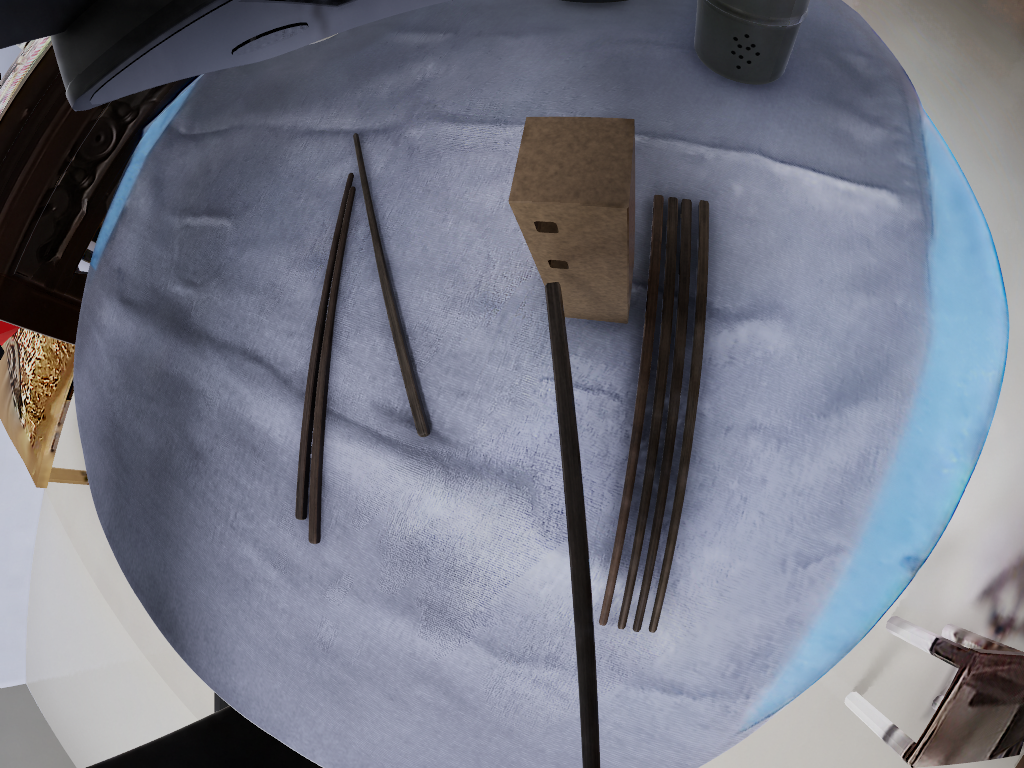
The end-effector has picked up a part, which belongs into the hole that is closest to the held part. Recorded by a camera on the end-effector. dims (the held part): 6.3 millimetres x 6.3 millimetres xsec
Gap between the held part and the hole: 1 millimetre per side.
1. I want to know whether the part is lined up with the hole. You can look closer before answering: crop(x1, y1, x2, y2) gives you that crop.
crop(470, 230, 630, 390)
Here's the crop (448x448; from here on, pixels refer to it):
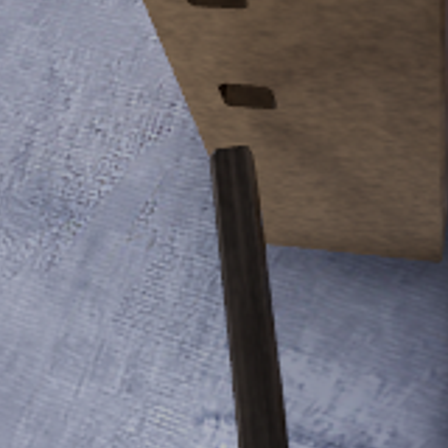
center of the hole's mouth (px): (247, 96)
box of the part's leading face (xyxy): [208, 138, 253, 169]
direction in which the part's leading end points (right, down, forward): [-0.04, -0.89, 0.45]
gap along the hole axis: 13 mm
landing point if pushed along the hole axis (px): (244, 72)
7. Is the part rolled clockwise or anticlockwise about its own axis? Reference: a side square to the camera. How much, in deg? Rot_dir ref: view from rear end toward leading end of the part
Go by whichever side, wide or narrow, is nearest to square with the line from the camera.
Can't tell exactly from this view: somewhere between 7.0° clockwise and 23.0° anticlockwise. A closer look or another angle would help.
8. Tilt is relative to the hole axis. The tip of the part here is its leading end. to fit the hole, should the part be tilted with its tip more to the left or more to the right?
right
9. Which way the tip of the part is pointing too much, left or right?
It points too much to the left.
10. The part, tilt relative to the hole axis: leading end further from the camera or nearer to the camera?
further
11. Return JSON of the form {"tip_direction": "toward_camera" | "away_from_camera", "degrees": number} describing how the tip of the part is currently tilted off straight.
{"tip_direction": "away_from_camera", "degrees": 17.5}
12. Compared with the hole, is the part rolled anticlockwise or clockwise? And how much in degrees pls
Hard to tell from this view: somewhere between 5.0° clockwise and 25.0° anticlockwise. I'd look again from closer, or from another side.
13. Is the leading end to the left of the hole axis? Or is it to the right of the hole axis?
left
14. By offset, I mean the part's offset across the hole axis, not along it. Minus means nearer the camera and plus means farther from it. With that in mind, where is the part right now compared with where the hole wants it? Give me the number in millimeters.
-8 mm
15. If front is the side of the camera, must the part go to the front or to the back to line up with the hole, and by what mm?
To the back, 8 mm.
